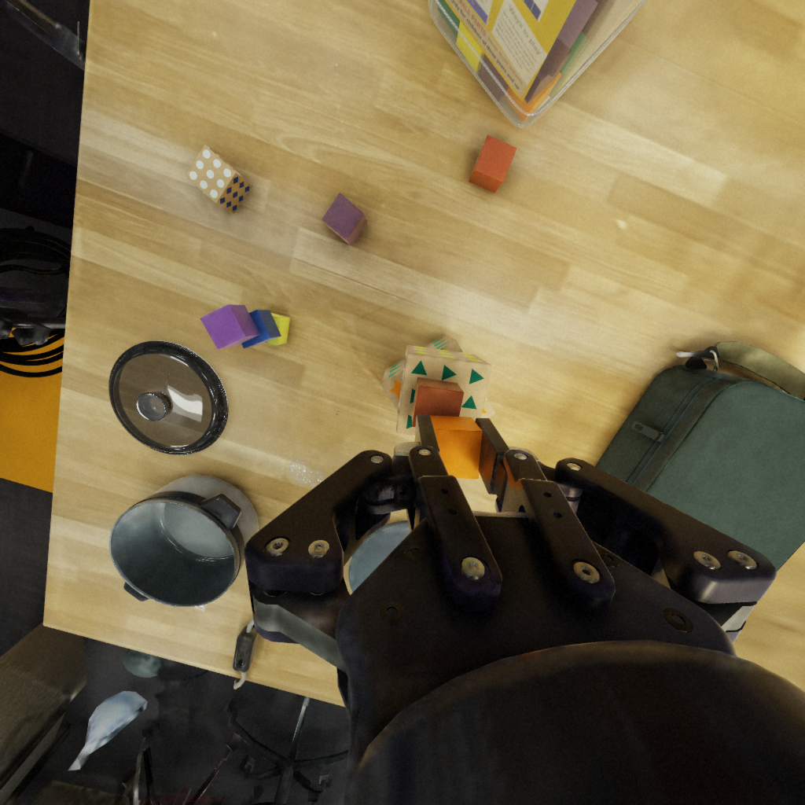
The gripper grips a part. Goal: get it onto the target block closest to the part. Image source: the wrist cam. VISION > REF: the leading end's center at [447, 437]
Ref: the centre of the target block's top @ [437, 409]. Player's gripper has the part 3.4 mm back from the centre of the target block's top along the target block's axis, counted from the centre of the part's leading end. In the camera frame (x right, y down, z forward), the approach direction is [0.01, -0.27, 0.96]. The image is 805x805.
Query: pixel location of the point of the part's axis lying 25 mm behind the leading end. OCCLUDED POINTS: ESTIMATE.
[455, 454]
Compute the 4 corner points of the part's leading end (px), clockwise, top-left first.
[426, 415], [471, 416], [467, 459], [423, 457]
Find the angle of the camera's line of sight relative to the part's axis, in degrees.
21 deg
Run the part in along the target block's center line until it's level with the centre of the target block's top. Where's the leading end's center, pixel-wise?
[446, 435]
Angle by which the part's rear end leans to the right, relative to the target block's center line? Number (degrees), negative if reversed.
+3
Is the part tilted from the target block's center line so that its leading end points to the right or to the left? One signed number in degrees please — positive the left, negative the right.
+3
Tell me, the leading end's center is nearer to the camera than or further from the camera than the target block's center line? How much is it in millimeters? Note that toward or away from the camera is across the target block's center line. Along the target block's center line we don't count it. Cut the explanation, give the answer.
further, 16 mm
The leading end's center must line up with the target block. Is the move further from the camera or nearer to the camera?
nearer
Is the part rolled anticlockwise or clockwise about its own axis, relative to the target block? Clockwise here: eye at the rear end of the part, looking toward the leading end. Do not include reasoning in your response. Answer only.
anticlockwise
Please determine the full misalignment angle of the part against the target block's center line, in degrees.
3 deg
